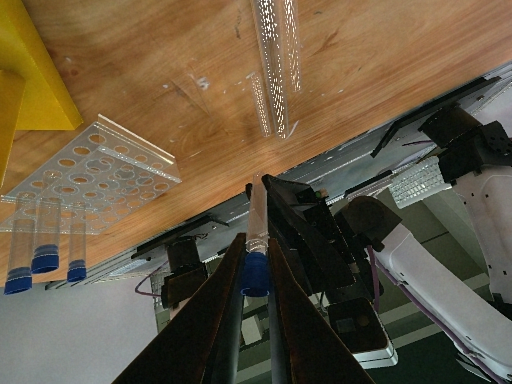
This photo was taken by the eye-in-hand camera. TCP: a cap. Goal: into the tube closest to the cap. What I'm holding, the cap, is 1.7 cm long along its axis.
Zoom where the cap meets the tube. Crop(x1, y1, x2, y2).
crop(210, 210, 310, 310)
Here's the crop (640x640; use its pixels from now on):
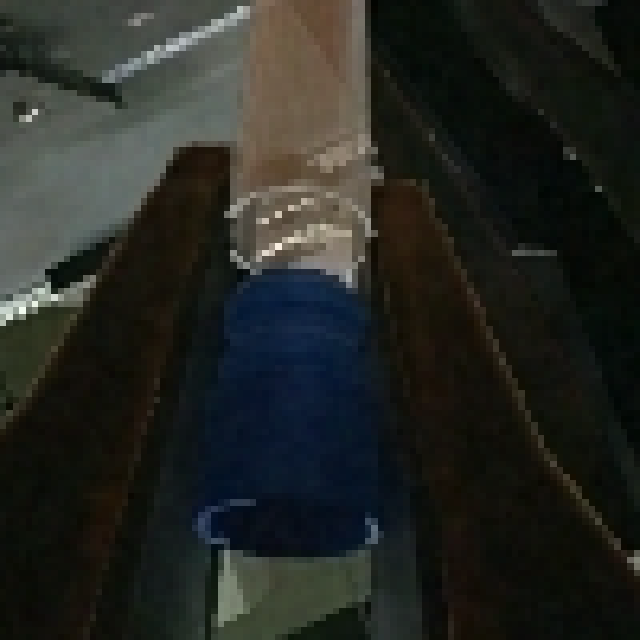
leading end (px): (296, 294)
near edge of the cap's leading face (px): (298, 260)
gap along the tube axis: 3.9 mm
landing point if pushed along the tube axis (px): (298, 253)
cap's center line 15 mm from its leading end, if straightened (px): (287, 488)

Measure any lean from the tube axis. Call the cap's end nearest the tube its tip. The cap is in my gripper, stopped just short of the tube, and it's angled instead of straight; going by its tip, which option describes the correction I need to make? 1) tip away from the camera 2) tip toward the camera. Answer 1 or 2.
1

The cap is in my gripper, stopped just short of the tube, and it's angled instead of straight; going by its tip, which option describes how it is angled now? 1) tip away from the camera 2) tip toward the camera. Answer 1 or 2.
2

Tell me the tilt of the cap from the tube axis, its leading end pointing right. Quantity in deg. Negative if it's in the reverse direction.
-0.4

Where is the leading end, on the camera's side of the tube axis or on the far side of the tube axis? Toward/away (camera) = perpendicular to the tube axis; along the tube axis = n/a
far side

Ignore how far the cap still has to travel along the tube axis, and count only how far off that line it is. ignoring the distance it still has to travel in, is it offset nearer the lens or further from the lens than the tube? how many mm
further from the lens, 2.1 mm
